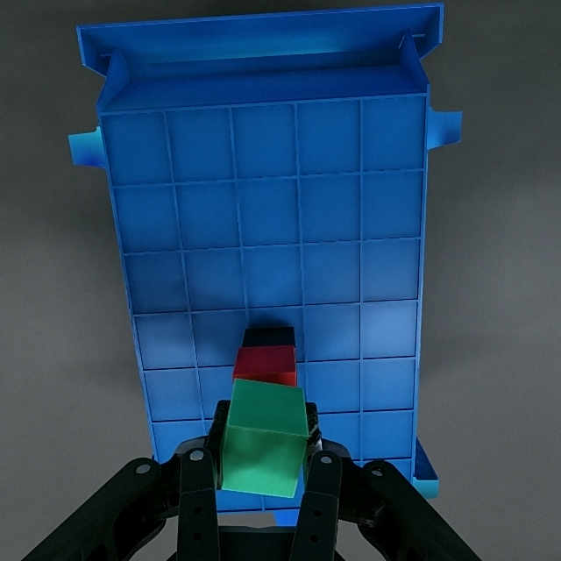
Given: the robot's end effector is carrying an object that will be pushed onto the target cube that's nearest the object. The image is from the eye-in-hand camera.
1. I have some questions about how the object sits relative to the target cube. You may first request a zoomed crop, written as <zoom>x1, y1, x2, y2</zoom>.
<zoom>190, 350, 360, 520</zoom>
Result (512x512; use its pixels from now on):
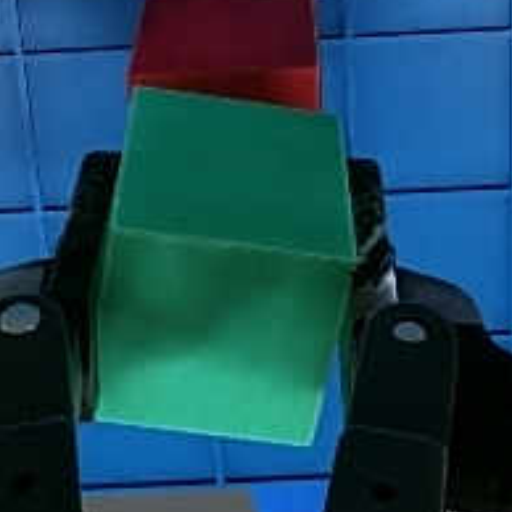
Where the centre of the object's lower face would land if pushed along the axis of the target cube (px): [224, 135]
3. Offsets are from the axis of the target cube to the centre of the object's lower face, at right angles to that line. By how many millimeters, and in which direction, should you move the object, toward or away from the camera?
4.3 mm away from the camera
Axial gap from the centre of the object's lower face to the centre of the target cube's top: 15.3 mm
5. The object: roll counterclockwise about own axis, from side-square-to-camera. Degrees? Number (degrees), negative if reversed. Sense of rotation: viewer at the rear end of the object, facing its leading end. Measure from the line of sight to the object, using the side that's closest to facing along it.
-7
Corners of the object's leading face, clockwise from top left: [134, 83], [341, 113], [302, 278], [106, 252]
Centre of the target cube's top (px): [227, 156]
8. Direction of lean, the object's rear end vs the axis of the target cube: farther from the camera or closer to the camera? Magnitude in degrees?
4 degrees farther
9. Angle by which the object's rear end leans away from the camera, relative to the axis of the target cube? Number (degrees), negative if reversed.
4
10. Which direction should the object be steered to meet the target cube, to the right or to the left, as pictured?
It should be steered to the right.
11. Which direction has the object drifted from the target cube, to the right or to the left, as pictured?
It has drifted to the left.
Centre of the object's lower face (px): [221, 184]
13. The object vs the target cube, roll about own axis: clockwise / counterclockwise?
Clockwise
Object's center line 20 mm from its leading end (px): [217, 268]
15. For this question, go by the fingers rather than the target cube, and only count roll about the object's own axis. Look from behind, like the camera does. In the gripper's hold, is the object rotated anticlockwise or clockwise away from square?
It's rotated clockwise by 10 degrees.
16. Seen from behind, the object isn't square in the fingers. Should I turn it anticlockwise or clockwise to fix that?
anticlockwise
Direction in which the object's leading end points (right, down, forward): [-0.01, -0.33, 0.94]
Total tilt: 4 degrees
